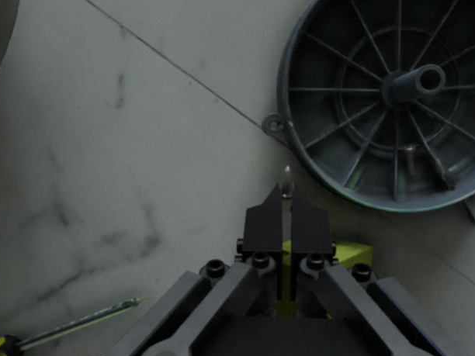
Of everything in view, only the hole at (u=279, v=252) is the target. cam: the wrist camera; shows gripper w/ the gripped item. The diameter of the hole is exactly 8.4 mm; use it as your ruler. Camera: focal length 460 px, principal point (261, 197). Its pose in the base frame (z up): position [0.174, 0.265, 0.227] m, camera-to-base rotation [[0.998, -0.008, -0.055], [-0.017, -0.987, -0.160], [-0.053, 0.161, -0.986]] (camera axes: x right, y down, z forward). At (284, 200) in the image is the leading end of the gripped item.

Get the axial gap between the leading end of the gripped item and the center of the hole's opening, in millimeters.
21.0
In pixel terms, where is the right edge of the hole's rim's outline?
(290, 253)
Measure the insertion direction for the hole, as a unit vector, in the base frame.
[-0.08, -1.00, 0.00]
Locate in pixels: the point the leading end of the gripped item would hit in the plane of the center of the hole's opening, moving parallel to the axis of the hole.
(280, 247)
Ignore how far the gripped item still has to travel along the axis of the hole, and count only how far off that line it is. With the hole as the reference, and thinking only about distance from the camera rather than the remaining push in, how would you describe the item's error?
Further from the camera than the target
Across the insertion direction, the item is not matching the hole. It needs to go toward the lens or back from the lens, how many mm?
Toward the lens, 8.1 mm.
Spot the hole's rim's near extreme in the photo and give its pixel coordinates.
(279, 255)
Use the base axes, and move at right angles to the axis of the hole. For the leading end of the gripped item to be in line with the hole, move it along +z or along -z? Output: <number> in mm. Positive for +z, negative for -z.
8.1
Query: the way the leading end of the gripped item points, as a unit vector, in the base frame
[-0.12, -0.99, 0.03]
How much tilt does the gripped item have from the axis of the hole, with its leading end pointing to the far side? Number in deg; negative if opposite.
-2
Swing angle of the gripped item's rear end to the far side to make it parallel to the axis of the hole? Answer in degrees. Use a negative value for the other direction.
-2
